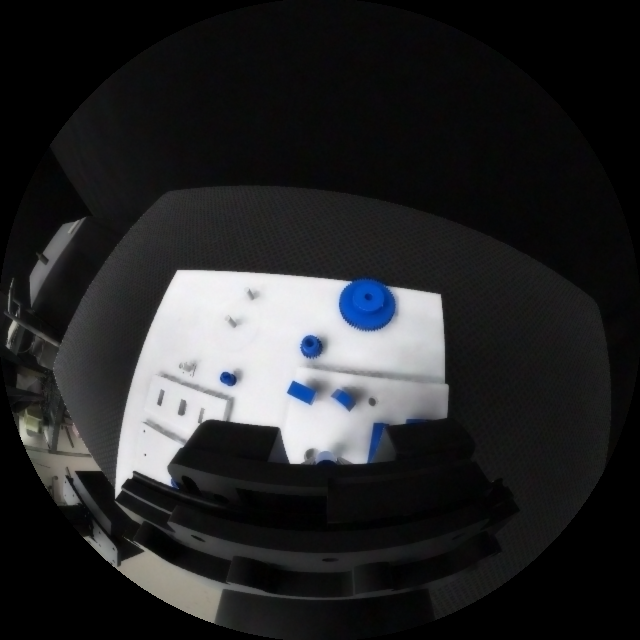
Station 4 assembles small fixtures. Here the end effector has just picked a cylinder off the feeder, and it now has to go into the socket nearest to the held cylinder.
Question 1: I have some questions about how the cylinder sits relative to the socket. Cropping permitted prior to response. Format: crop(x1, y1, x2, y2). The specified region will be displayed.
crop(270, 410, 370, 510)
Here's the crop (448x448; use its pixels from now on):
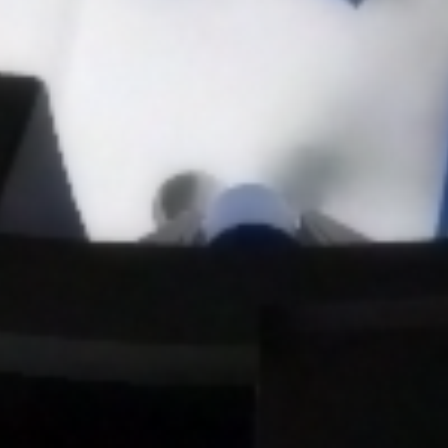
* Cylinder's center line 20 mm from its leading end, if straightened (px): [243, 243]
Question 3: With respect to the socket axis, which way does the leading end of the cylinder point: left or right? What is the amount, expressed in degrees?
Left, 3°
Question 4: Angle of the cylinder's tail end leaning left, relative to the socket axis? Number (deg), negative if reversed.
-3
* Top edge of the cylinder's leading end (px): [249, 183]
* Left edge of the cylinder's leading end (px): [206, 223]
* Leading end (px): [249, 223]
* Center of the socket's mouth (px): [195, 211]
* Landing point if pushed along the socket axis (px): [252, 212]
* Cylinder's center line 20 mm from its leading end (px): [250, 241]
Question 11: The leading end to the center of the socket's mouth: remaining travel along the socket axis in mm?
Hard to tell when looking along the axis: about 3 to 25 mm. A side view would help.
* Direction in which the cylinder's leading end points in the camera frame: [0.01, 0.45, 0.89]
